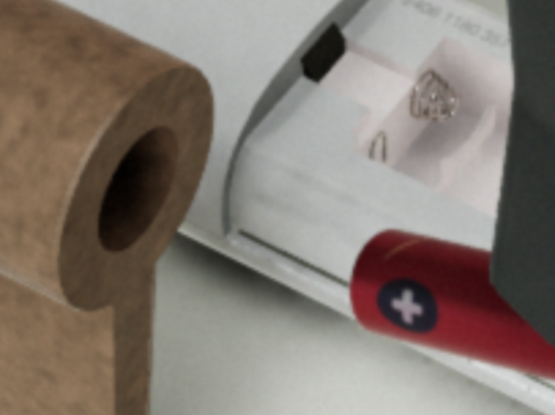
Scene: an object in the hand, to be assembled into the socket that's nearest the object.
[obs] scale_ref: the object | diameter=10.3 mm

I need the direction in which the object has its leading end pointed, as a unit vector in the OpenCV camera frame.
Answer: [-0.79, -0.17, 0.59]
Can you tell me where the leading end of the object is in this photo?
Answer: (371, 278)
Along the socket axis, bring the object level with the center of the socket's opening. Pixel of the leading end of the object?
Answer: (117, 154)
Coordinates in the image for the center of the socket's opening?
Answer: (138, 189)
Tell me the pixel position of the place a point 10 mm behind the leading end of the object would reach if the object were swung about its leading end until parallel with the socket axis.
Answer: (462, 322)
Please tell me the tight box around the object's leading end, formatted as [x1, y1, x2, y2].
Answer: [337, 226, 404, 329]
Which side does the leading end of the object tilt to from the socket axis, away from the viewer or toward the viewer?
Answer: away
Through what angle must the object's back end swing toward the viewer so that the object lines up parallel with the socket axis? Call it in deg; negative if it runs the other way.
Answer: -19
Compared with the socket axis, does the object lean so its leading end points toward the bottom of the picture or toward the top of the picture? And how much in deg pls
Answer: 9° down
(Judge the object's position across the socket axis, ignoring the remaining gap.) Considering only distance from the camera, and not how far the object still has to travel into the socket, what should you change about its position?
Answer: Move it farther from the camera
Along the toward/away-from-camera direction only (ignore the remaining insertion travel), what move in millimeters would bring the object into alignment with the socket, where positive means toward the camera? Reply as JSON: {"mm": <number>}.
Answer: {"mm": -8.2}
